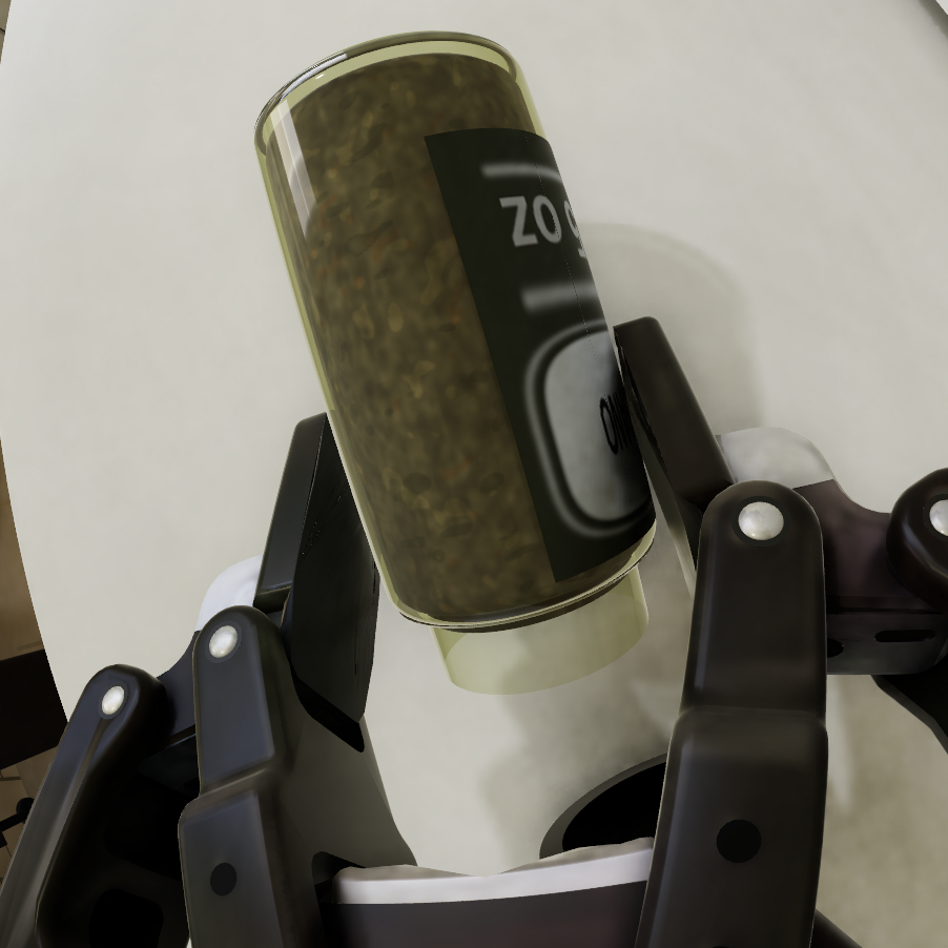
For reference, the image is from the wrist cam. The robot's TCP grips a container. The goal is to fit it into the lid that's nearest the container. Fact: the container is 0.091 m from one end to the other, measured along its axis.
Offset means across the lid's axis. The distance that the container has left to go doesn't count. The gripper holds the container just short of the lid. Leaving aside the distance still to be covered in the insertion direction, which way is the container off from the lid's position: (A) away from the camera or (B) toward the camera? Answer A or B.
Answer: B
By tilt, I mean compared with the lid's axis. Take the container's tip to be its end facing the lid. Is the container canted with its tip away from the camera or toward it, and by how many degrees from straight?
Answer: Tip away from the camera, 15°
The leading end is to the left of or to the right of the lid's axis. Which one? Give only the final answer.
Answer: Left
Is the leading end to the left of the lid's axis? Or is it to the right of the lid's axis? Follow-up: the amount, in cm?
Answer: 0.4 cm left
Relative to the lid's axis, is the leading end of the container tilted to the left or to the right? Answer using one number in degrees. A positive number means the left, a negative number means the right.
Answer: 9
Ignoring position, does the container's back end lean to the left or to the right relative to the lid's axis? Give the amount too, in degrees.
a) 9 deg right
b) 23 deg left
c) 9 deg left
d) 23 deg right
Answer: a
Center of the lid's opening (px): (651, 807)
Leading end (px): (544, 637)
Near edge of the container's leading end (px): (559, 685)
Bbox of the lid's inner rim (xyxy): [561, 754, 742, 867]
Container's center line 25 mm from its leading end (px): (503, 493)
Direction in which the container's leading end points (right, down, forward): [0.28, 0.94, 0.17]
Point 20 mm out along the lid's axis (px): (608, 714)
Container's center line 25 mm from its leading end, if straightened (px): (480, 499)
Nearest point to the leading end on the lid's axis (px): (566, 624)
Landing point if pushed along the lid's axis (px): (633, 824)
